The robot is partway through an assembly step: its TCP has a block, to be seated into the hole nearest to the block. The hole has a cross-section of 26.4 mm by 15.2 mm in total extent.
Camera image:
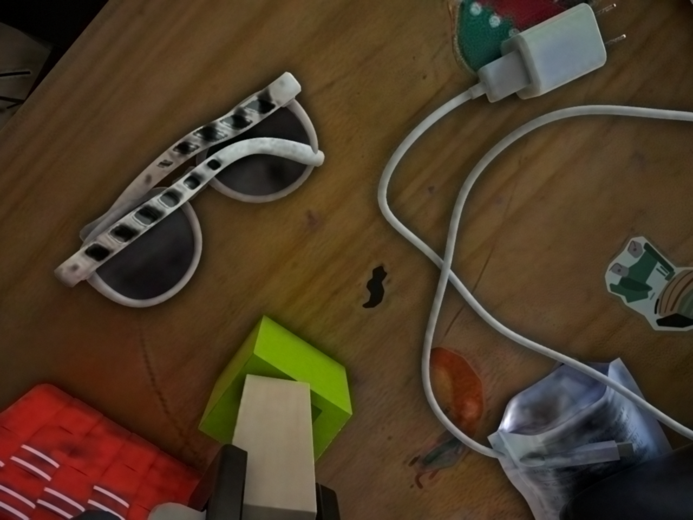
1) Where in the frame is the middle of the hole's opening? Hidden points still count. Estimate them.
(284, 408)
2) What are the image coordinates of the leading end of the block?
(275, 394)
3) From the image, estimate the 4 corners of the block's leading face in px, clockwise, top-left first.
(246, 373), (309, 382), (303, 414), (240, 405)
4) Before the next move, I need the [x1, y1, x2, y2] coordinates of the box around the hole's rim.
[245, 376, 322, 439]
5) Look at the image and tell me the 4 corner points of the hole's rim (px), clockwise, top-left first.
(267, 376), (322, 410), (300, 439), (245, 406)
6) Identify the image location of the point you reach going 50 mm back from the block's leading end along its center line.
(269, 471)
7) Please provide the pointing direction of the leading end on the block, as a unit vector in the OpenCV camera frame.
[-0.09, -0.21, 0.97]
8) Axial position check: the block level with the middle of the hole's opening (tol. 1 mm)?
yes
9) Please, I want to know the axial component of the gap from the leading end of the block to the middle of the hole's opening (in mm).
0.5 mm
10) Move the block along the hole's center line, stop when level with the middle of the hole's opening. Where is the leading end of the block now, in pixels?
(275, 393)
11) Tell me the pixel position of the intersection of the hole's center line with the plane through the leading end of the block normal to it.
(284, 408)
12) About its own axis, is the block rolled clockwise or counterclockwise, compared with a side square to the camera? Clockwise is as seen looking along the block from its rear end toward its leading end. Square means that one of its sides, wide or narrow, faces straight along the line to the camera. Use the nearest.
clockwise
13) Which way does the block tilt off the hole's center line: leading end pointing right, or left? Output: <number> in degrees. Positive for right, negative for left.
-1
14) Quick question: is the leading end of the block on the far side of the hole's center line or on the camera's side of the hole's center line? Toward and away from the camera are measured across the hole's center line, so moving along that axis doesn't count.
camera's side
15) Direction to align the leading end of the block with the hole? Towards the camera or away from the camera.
away
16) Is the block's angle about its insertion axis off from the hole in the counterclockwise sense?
Yes.
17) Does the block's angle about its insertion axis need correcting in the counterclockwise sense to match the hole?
No.
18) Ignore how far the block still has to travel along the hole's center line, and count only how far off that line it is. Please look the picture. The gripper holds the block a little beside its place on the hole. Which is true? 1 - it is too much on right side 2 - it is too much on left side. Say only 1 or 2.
2
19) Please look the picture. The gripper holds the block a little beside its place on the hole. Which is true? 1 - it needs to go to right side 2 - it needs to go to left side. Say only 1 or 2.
1
